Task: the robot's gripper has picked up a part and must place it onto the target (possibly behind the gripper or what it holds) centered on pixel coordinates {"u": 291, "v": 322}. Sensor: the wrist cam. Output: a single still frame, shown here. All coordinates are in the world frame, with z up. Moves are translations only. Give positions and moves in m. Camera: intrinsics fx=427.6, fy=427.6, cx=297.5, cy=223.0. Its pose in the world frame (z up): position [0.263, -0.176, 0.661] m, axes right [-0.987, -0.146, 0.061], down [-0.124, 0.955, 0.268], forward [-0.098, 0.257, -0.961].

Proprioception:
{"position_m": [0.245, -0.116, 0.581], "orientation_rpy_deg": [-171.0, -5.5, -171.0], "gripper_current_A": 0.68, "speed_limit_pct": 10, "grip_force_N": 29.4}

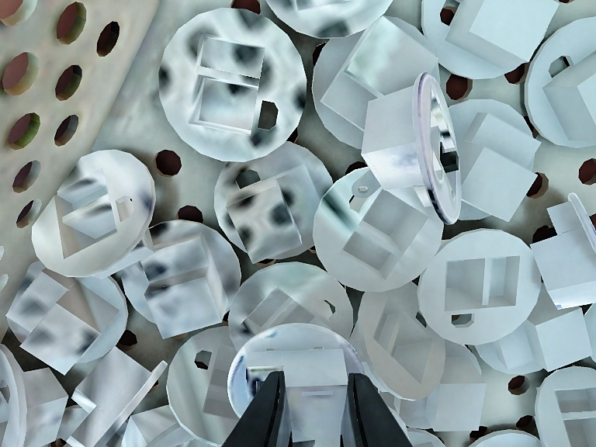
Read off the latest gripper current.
0.68 A
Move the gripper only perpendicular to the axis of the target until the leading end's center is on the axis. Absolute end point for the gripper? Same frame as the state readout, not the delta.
[0.247, -0.126, 0.581]
